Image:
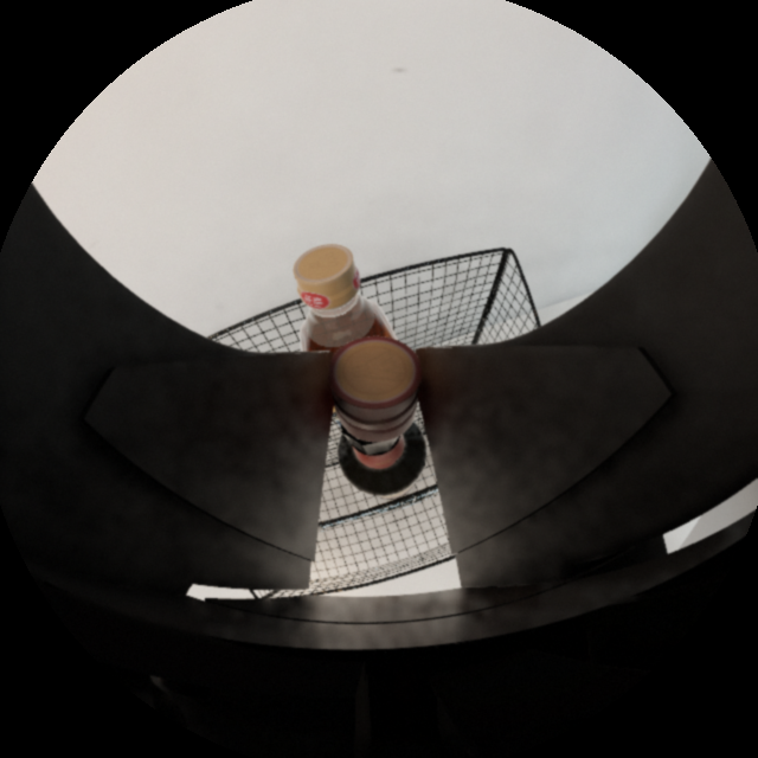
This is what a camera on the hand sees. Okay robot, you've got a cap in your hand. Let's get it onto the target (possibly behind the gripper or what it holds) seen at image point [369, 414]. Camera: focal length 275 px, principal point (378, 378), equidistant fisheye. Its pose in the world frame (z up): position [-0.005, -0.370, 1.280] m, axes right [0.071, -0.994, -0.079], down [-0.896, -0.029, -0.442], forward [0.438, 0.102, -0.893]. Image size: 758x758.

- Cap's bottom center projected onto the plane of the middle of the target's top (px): (377, 412)

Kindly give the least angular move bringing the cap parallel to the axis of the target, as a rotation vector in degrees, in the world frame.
[-2, -12, 0]

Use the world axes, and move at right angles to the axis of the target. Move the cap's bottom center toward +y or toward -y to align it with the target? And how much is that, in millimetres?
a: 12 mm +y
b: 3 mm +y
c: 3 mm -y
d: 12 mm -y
b

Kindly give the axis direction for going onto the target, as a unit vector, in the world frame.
[0.00, 0.00, -1.00]
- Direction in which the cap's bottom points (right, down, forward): [0.02, 0.62, 0.78]

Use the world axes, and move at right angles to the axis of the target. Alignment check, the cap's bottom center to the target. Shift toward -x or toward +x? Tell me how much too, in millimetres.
-x, 1 mm
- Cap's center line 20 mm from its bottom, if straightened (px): (371, 387)
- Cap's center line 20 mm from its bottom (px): (374, 376)

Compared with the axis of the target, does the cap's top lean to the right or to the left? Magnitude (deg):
Right, 6°

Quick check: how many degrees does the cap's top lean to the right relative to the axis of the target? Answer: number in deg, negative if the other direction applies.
6
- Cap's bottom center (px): (376, 407)

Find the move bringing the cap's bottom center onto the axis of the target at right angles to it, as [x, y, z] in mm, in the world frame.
[-1.0, 3.5, 0.0]

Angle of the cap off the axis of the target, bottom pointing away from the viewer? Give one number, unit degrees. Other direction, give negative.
-11

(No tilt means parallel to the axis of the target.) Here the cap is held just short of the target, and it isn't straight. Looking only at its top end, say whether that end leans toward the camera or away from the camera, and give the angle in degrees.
Away from the camera, 11°
